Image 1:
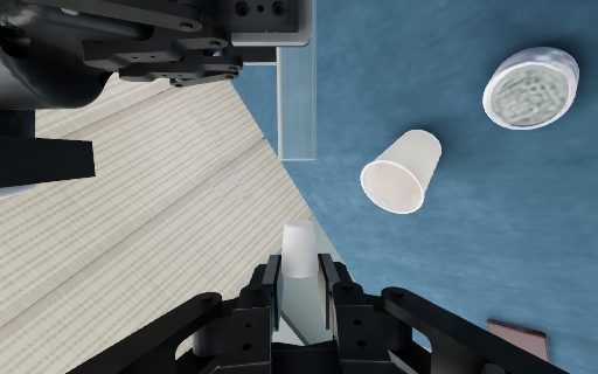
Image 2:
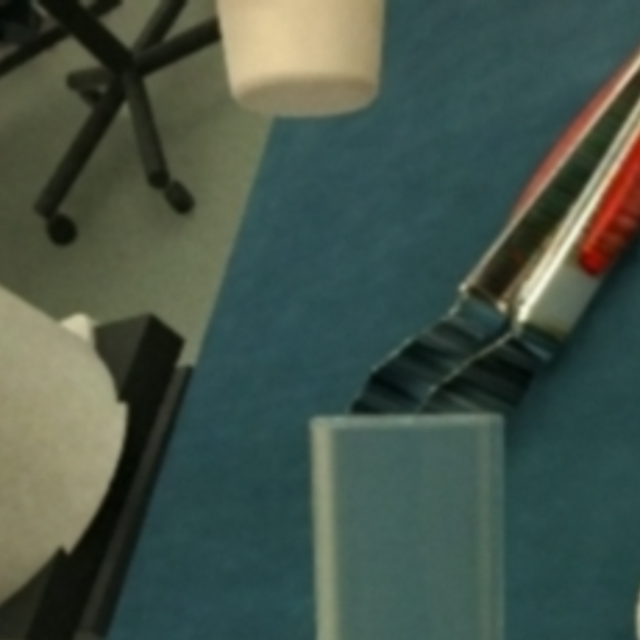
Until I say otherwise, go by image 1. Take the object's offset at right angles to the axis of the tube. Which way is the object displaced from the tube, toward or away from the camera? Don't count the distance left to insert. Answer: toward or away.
toward
